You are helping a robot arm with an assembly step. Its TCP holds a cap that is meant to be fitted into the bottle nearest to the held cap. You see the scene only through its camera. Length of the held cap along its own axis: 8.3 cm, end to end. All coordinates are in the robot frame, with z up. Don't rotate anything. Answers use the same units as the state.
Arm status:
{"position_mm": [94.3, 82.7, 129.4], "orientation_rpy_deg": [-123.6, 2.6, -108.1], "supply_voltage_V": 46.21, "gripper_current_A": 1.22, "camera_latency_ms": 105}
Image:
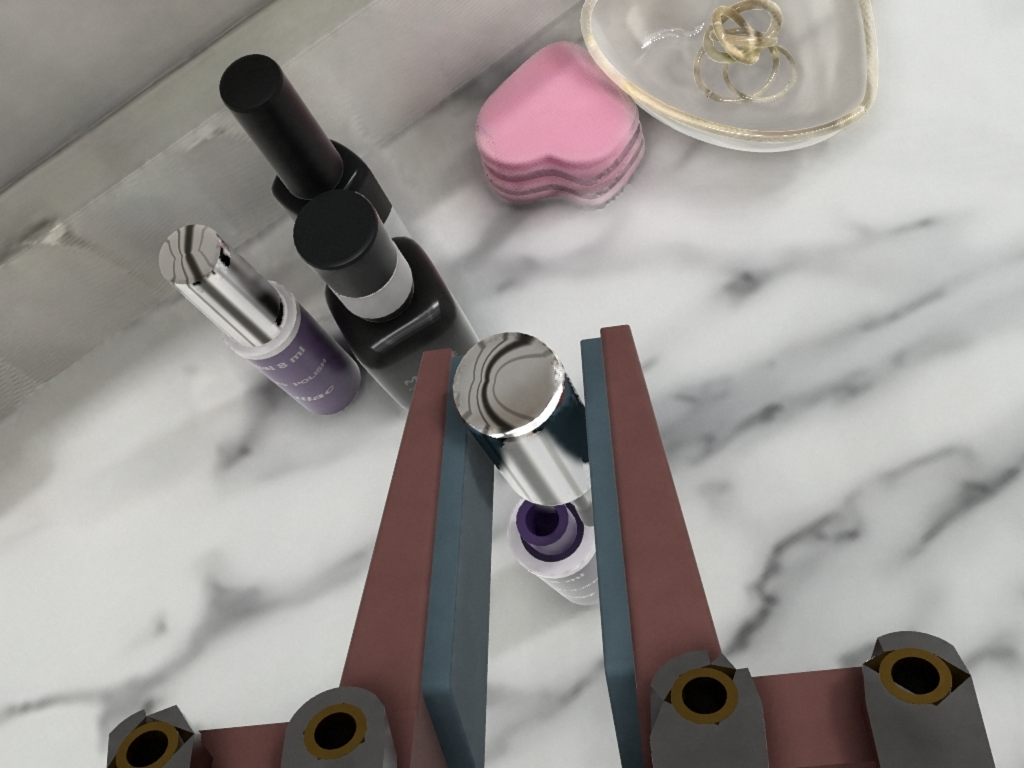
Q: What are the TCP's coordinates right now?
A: [94.3, 82.7, 129.4]

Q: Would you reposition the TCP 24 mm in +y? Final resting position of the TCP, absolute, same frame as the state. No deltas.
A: [94.3, 106.7, 129.4]
